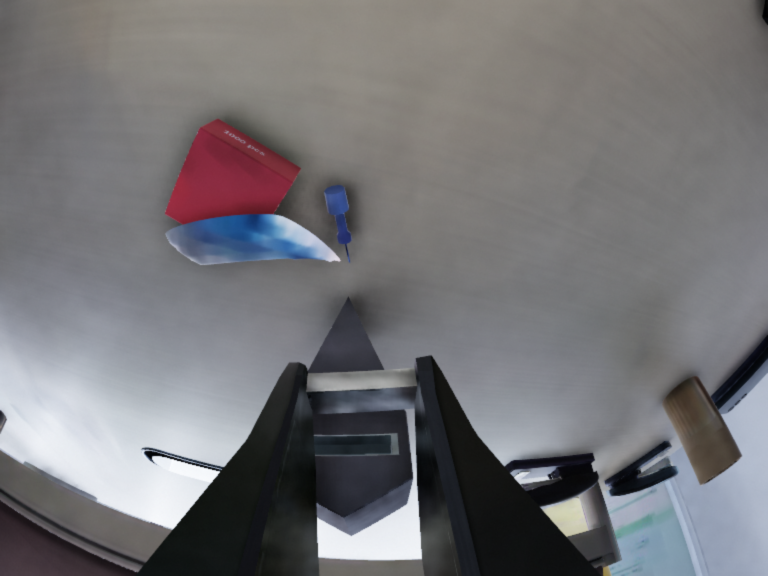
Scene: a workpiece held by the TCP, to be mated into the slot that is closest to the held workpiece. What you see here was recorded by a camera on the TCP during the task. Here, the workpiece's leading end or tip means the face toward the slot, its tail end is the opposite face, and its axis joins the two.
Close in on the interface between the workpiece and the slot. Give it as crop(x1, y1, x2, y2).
crop(220, 306, 490, 576)
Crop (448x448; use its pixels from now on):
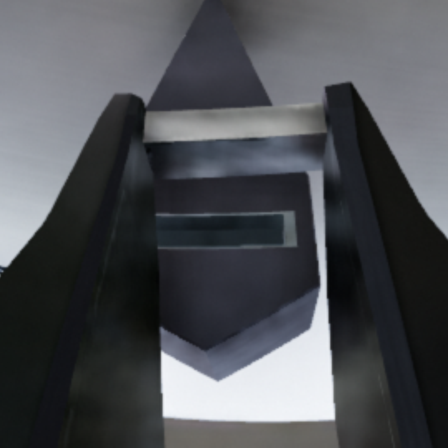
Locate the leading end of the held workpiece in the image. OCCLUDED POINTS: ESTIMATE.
(241, 161)
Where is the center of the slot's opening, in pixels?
(205, 231)
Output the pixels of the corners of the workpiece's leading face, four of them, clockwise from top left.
(155, 150), (326, 140), (331, 169), (154, 179)
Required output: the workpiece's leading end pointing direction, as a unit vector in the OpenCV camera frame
[-0.01, 0.79, 0.62]
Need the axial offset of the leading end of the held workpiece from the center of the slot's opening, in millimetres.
21.4 mm
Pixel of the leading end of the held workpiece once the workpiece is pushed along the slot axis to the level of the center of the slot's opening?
(245, 217)
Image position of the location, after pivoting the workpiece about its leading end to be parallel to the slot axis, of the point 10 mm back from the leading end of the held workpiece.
(239, 127)
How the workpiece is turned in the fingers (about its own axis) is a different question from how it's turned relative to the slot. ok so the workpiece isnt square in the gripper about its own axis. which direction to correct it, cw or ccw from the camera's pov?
cw
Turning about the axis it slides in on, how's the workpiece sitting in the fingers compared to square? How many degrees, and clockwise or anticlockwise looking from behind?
2.7 degrees anticlockwise
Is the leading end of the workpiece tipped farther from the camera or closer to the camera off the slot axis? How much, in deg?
farther, 0.4 deg
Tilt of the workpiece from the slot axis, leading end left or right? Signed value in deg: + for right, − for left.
+0.2
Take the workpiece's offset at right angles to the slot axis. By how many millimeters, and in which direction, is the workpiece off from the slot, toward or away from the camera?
2.1 mm away from the camera
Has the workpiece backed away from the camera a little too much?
Yes
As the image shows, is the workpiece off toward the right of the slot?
Yes
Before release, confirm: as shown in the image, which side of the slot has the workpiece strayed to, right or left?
Right
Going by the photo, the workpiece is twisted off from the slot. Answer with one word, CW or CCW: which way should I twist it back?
CW
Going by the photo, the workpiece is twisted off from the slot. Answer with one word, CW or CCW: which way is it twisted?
CCW
